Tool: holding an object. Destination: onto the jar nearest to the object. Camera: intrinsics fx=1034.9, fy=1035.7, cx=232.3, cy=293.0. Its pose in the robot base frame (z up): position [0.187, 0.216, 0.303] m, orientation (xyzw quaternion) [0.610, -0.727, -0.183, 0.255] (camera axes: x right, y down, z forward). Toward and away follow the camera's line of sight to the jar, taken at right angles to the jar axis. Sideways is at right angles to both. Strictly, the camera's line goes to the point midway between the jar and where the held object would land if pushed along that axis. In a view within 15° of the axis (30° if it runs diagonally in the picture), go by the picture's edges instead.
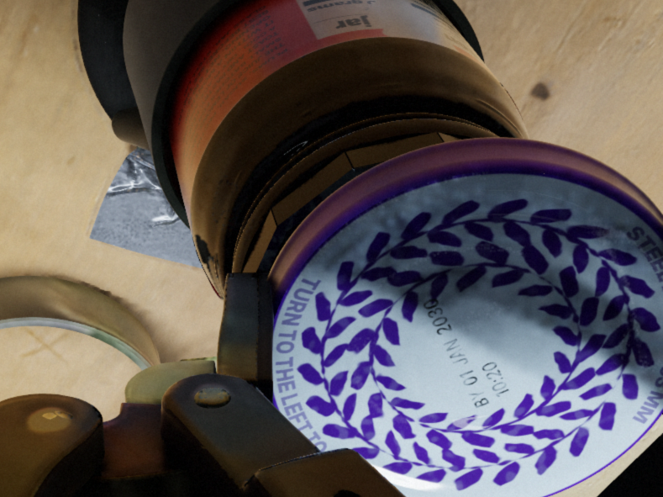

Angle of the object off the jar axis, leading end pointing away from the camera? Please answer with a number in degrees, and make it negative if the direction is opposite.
7

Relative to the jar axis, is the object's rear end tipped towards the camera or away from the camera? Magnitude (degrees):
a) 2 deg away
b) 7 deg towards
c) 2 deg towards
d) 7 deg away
b

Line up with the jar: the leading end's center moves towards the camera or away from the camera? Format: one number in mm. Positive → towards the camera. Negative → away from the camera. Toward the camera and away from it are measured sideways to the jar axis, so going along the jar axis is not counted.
-6.5

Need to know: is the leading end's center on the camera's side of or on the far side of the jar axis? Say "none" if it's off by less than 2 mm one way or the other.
camera's side

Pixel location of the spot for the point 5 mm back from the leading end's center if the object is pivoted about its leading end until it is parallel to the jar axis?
(478, 350)

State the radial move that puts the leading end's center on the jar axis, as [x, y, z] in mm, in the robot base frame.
[-8.2, 3.5, 0.0]

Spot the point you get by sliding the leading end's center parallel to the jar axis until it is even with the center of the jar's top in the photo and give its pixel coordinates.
(429, 259)

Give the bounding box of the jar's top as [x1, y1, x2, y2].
[246, 152, 570, 424]

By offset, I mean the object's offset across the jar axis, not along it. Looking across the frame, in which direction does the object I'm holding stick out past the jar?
To the right.

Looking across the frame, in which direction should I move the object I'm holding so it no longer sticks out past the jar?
To the left.

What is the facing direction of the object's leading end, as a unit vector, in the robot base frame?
[-0.07, -0.15, -0.99]

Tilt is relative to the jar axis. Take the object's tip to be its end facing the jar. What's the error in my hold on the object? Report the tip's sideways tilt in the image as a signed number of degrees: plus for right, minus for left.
7°

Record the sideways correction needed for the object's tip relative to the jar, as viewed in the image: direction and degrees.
Left, 7°

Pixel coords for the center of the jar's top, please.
(410, 300)

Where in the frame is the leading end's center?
(467, 330)

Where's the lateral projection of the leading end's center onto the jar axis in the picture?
(446, 373)
